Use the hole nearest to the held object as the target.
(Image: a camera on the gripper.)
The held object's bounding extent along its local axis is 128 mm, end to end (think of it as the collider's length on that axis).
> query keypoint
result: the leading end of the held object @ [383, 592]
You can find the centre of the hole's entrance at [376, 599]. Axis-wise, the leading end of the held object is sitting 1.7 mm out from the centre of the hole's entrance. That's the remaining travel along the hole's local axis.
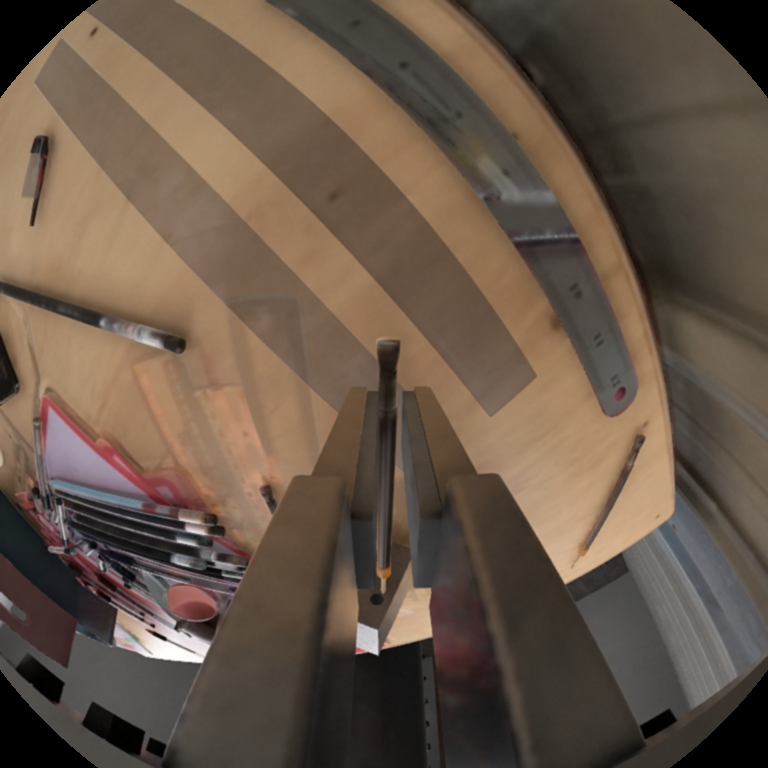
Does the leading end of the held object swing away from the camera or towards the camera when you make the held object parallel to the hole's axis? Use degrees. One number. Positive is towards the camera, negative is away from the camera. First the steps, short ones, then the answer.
If it were straight, the held object would be seen about 26° from end-on
It's seen about 26° from end-on
Its tail end leans 26 - 26 = 0°
Answer: 0
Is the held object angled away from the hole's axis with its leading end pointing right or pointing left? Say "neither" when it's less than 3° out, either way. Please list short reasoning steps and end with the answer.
Leading end at [383, 592]
50 mm back along its center line: [384, 536]
If it were straight, that would be at [384, 536]
The difference has a component of 0.0 px right
At about 2.61 px/mm, that's 0.0 / 2.61 = 0.0 mm
Its tail end leans asin(0.0 / 50) = 0° that way
Answer: neither
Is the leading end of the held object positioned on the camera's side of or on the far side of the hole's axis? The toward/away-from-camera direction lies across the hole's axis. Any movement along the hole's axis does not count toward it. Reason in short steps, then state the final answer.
Leading end at [383, 592], hole at [376, 599]
Gap along the axis ≈ 1.7 mm
Pushed straight in, it lands at [383, 594]
Its miss has a component of 5.1 px away from the camera
Scale that way ≈ 1.7 px/mm
Offset = 5.1 / 1.7 = 3.0 mm
Answer: far side
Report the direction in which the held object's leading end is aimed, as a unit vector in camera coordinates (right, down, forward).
[-0.01, 0.89, 0.46]
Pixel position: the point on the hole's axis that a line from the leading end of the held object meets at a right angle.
[376, 598]
